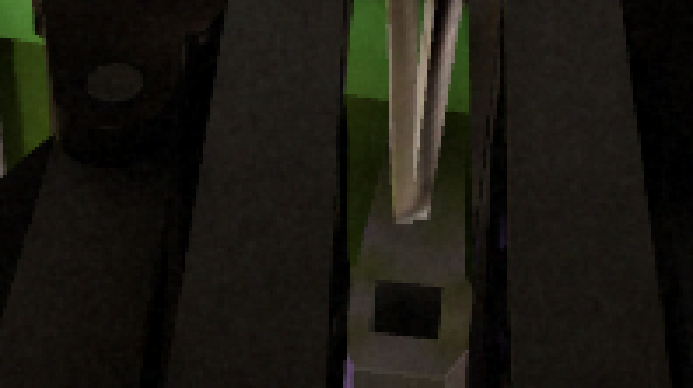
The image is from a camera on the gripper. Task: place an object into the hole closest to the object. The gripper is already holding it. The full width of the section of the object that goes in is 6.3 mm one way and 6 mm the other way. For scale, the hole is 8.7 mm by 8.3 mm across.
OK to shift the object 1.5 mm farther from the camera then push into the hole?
Not yet. Tilt the object's back end 8° farther from the camera, pivoting on its leading end. Twist it 10° clockwise, as seen from its back end. Then make that move, and slide it straight in.

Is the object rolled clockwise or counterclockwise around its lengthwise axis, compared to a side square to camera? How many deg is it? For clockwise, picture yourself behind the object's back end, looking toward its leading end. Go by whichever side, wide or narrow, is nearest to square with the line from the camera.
Counterclockwise, 7°
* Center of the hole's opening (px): (405, 309)
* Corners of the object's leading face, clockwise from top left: (390, 181), (422, 180), (427, 222), (394, 223)
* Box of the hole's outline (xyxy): [367, 279, 443, 340]
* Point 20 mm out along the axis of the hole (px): (410, 187)
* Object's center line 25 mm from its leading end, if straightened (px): (414, 30)
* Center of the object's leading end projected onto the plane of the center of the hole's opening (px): (404, 318)
